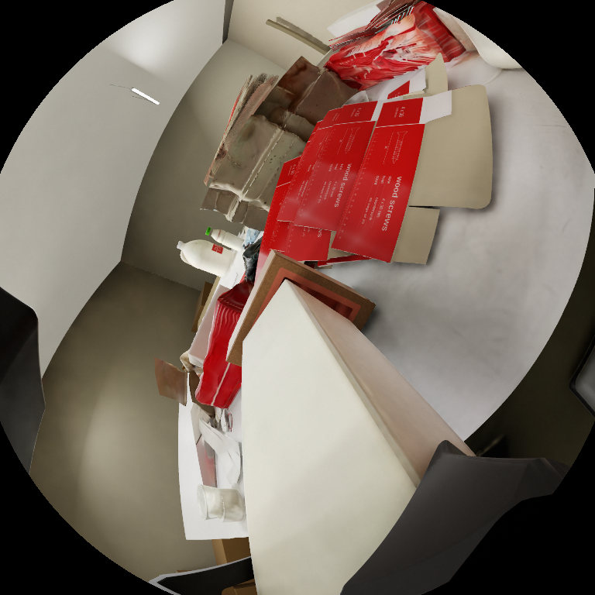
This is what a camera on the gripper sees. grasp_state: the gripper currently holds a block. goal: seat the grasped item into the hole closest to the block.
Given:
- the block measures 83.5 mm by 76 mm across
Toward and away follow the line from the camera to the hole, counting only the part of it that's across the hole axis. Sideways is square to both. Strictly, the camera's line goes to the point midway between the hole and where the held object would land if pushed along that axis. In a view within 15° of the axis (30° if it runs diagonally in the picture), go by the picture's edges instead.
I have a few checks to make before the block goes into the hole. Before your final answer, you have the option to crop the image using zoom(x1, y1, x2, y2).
zoom(120, 230, 480, 590)
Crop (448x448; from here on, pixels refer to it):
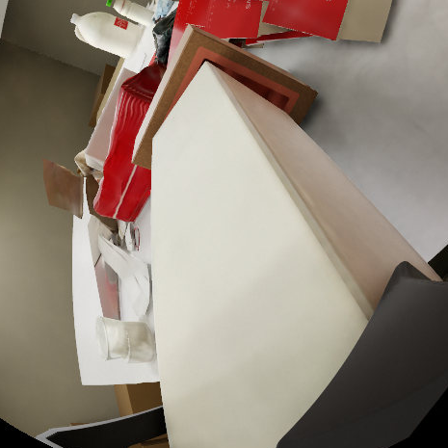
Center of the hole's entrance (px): [228, 118]
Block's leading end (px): [221, 126]
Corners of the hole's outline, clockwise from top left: [204, 57], [290, 98], [248, 167], [164, 138]
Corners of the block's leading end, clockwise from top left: [205, 59], [286, 112], [233, 178], [151, 139]
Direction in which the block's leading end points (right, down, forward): [-0.20, -0.31, 0.93]
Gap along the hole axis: 13.0 mm
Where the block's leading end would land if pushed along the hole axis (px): [218, 119]
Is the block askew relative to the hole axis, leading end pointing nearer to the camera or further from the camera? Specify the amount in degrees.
Nearer, 0.4°
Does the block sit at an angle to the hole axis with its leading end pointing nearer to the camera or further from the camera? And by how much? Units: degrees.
Nearer, 0.4°
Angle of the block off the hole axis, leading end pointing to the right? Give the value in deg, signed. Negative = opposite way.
-0.5
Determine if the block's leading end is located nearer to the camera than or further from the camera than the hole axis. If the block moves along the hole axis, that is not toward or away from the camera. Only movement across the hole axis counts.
Nearer
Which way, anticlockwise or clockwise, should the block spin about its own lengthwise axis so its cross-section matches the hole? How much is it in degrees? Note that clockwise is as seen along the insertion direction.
Anticlockwise, 8.1°
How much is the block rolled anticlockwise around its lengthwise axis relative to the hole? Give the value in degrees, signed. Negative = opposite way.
-8.1
